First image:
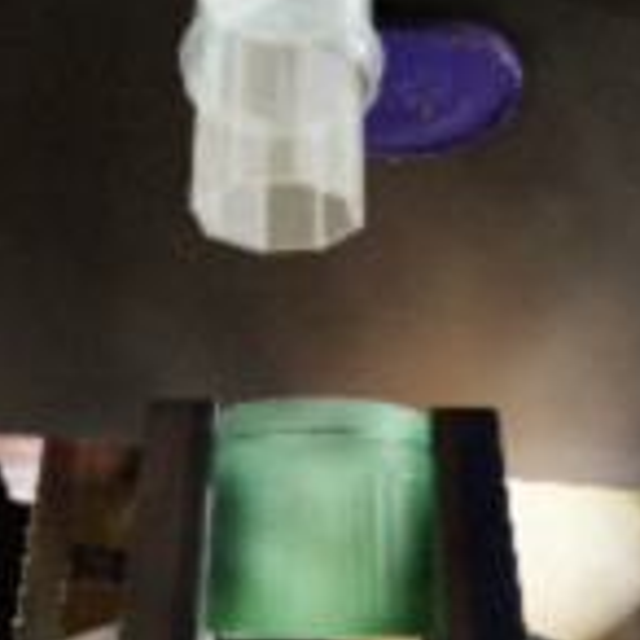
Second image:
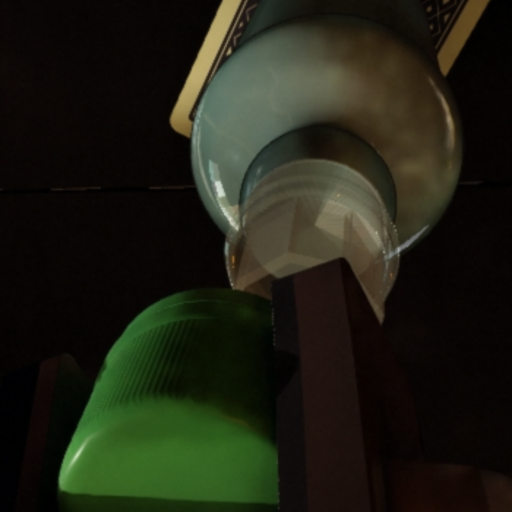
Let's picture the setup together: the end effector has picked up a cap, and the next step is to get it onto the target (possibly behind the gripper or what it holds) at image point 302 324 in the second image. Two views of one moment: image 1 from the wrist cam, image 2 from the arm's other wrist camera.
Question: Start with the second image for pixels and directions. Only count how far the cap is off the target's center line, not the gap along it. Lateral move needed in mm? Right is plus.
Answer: 7.8 mm

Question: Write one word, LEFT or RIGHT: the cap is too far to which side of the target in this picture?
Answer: LEFT

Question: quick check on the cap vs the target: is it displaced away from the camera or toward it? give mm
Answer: toward the camera, 2.8 mm

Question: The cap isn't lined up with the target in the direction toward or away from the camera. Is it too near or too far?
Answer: Too near

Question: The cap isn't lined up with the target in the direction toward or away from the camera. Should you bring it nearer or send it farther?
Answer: Farther
